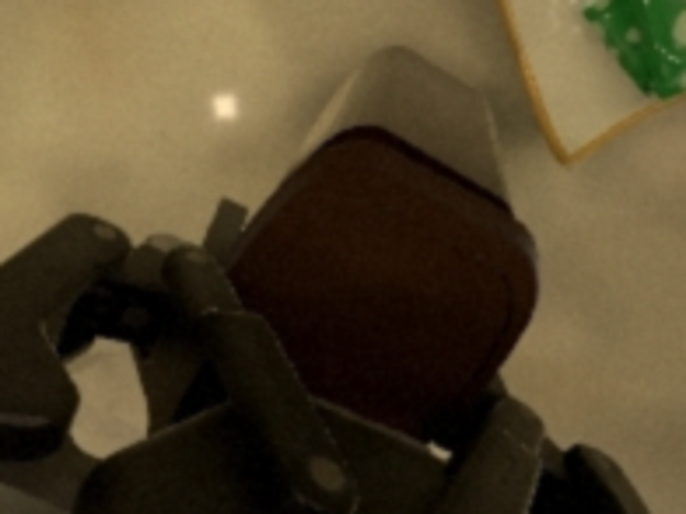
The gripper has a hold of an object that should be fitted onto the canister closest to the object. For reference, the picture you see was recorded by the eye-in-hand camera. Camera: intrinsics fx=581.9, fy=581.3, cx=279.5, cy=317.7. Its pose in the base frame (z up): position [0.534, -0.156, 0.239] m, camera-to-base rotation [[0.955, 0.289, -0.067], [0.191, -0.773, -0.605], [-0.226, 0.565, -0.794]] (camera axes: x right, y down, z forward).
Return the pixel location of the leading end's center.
[337, 338]
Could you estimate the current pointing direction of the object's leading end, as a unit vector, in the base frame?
[-0.11, -0.01, -0.99]
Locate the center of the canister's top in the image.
[346, 298]
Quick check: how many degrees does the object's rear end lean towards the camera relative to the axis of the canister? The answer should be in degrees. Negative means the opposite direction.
0
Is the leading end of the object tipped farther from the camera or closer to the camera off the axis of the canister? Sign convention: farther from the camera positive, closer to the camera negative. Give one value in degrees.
0
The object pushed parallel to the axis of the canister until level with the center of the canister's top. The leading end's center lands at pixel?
[346, 300]
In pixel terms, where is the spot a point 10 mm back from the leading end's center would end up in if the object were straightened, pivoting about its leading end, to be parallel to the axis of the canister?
[330, 362]
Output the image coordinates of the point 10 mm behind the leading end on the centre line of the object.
[335, 363]
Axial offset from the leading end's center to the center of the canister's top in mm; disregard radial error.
18.2 mm
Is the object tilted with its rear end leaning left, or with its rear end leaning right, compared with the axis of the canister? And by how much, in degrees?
Right, 6 degrees
